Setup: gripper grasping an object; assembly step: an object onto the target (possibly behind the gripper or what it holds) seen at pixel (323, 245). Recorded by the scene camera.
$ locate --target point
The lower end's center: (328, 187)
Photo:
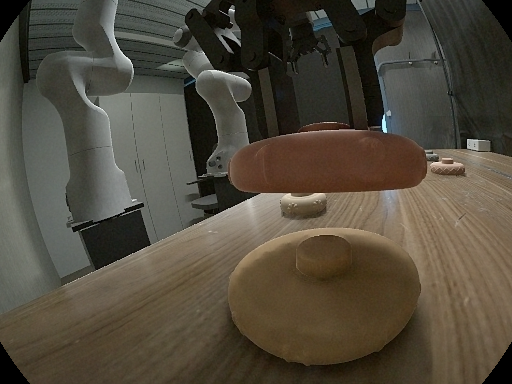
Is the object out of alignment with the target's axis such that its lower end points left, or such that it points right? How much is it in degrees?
left, 3°
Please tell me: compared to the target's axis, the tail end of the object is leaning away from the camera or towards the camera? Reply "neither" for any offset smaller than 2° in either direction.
away
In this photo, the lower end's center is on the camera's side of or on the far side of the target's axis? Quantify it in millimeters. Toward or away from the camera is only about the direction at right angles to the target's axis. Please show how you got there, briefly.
Lower end at (328, 187), target at (323, 245)
Gap along the axis ≈ 25.1 mm
Pushed straight on, it lands at (330, 238)
Its miss has a component of 7.0 px away from the camera
Scale that way ≈ 0.98 px/mm
Offset = 7.0 / 0.98 = 7.1 mm
Answer: far side, 7.1 mm
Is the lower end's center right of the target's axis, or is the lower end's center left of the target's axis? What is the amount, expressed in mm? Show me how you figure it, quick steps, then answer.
Lower end at (328, 187), target at (323, 245)
Gap along the axis ≈ 25.1 mm
Pushed straight on, it lands at (330, 238)
Its miss has a component of 7.4 px right
Scale that way ≈ 2.1 px/mm
Offset = 7.4 / 2.1 = 3.5 mm
Answer: right, 3.5 mm
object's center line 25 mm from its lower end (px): (325, 132)
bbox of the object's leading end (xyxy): [236, 184, 419, 194]
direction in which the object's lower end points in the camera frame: [0.04, 1.00, 0.05]
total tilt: 11°
